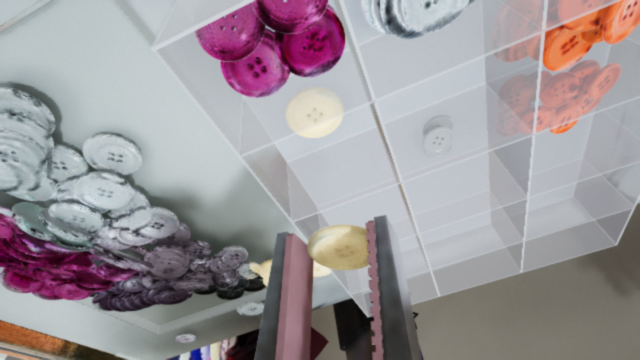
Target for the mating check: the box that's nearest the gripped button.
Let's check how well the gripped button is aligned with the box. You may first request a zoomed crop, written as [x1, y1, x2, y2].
[150, 40, 430, 320]
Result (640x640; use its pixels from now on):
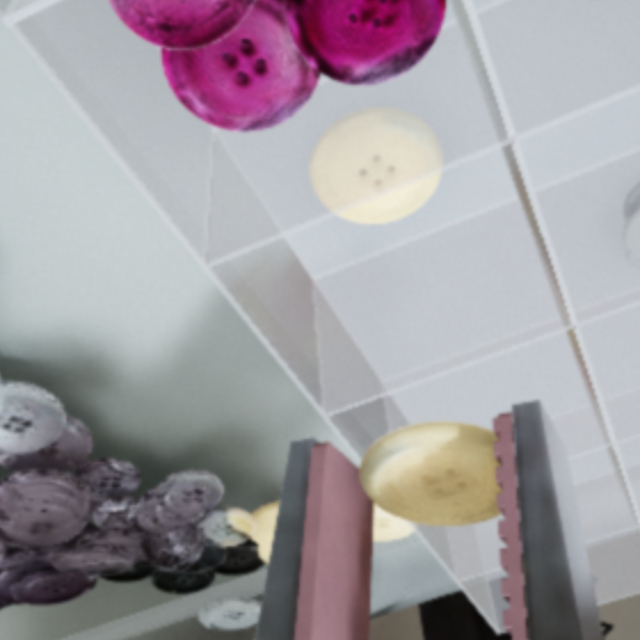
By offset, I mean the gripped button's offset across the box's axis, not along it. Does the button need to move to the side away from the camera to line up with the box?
No
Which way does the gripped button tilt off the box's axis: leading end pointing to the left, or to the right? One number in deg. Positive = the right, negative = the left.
+10
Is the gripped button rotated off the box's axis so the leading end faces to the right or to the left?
right
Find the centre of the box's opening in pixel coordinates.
(404, 298)
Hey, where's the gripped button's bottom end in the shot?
(444, 469)
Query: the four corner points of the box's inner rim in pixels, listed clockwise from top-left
(208, 267), (511, 142), (572, 325), (325, 414)
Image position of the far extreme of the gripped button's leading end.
(453, 512)
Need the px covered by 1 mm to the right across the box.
5.3
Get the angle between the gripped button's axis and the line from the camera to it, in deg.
56
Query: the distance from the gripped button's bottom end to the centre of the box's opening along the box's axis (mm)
27.6
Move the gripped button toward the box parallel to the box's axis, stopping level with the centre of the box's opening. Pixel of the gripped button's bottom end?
(420, 355)
